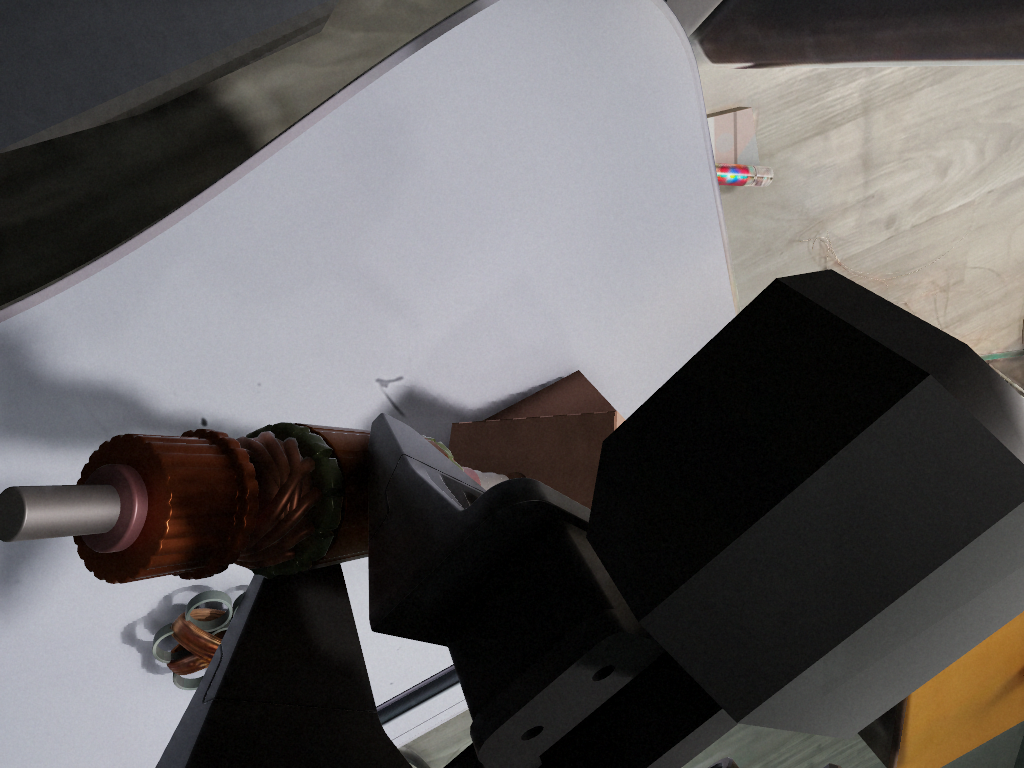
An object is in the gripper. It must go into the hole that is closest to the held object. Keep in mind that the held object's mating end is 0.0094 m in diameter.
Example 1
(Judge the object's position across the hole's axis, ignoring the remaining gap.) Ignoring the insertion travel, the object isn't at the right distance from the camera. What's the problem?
It's too close to the camera.
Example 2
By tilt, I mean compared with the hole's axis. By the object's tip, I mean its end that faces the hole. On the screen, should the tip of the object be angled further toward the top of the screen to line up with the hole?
No
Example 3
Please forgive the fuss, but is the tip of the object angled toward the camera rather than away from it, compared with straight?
No
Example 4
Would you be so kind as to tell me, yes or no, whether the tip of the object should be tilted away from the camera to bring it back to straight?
No
